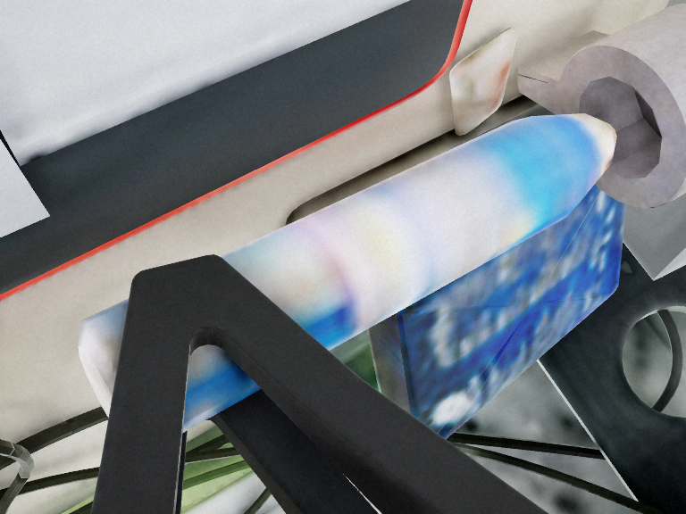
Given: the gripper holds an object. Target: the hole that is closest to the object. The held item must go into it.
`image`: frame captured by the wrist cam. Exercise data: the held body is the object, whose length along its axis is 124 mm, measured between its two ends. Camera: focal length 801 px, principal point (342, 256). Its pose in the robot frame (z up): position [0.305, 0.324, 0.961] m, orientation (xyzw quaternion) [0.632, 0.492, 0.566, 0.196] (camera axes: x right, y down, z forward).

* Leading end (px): (605, 134)
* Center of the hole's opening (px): (617, 129)
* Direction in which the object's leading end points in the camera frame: [0.80, -0.40, 0.44]
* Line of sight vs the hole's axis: 51 deg
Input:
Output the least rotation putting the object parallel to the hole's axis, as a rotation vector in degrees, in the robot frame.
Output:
[2, 0, 8]
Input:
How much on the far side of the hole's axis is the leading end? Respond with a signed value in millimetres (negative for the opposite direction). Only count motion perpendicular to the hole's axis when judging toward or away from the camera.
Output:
0.2
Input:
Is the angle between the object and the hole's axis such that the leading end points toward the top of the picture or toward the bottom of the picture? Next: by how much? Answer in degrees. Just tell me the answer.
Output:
Down, 1 deg
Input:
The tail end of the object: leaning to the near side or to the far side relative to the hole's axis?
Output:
Near side
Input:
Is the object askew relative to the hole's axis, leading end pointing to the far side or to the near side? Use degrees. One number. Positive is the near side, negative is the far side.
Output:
-8
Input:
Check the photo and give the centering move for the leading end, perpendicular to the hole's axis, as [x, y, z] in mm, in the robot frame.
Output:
[-0.2, 0.0, 0.2]
